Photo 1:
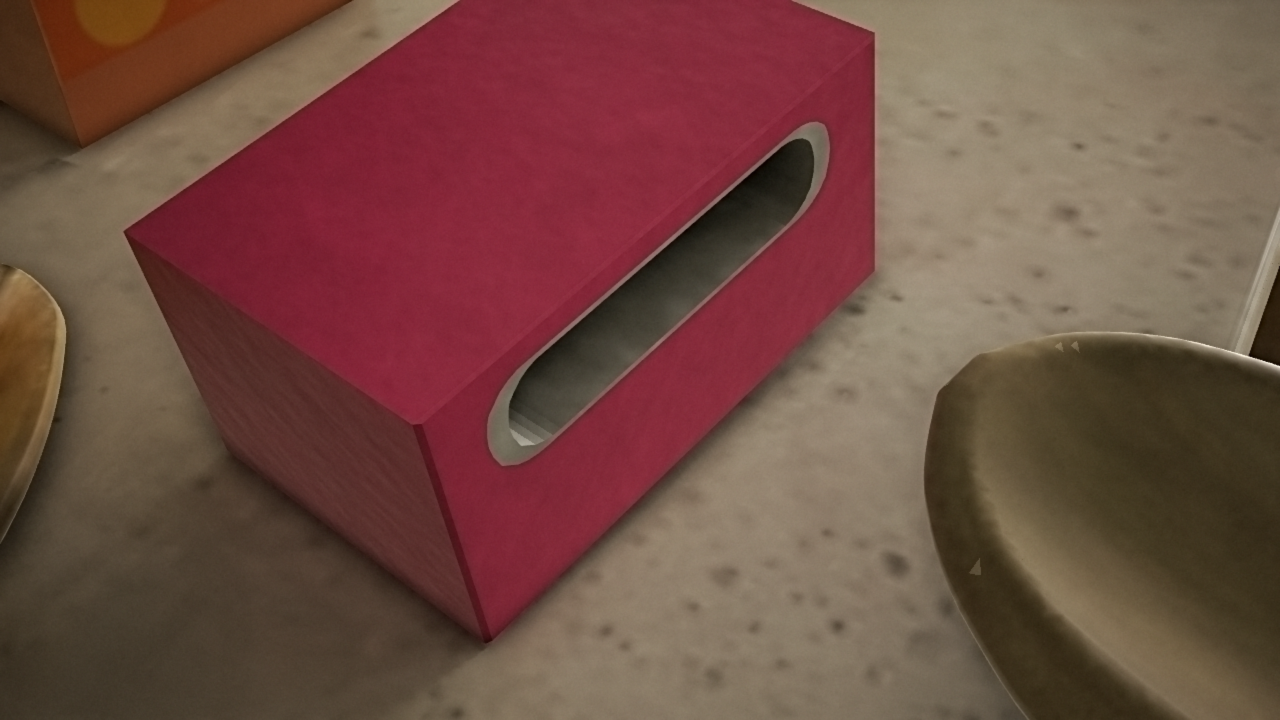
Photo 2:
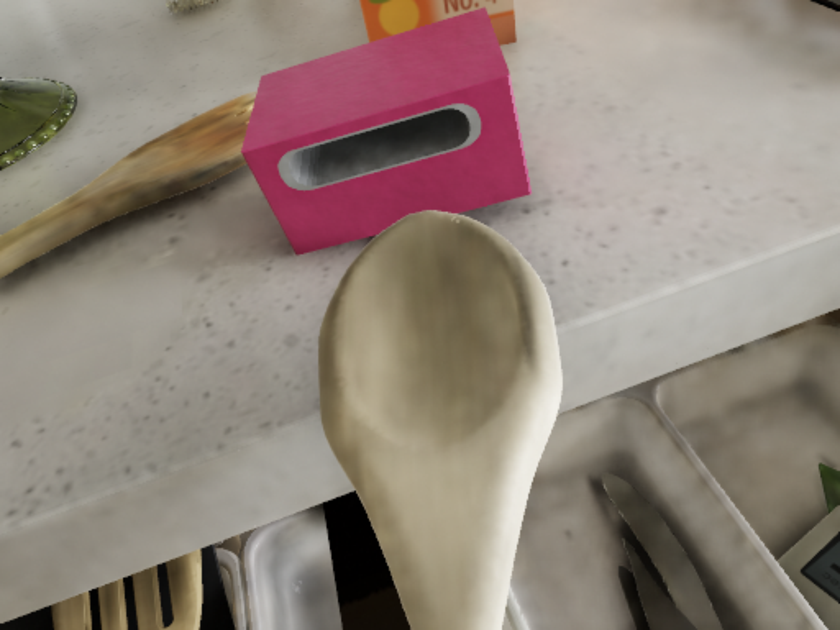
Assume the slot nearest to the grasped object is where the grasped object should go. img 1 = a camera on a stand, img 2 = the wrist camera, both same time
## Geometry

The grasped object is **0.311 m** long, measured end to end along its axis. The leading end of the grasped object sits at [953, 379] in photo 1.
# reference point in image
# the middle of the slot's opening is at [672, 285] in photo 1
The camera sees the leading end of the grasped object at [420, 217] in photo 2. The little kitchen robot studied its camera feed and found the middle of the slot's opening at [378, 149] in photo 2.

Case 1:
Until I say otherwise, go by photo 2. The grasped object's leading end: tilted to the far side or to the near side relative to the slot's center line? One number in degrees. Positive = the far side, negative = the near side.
-11
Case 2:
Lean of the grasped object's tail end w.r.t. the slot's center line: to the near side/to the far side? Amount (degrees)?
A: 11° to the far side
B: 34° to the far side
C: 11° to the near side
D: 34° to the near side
A
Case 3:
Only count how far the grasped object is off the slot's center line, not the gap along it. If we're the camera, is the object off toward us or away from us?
away from us
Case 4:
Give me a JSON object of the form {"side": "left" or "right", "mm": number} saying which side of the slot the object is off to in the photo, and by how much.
{"side": "right", "mm": 10}
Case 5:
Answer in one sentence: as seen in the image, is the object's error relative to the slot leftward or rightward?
Its error is rightward.
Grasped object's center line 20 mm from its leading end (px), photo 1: [1102, 486]
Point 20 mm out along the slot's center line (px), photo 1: [807, 357]
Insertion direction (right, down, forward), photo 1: [-0.74, -0.43, 0.51]
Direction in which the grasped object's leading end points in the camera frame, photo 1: [-0.72, -0.57, 0.38]
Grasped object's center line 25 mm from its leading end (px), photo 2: [428, 294]
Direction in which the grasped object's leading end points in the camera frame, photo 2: [-0.07, -0.82, 0.56]
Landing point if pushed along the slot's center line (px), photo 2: [414, 152]
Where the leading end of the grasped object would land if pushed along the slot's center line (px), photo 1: [727, 264]
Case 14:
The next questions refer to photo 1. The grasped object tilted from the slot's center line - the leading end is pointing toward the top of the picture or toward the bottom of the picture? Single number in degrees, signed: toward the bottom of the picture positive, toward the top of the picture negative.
-9
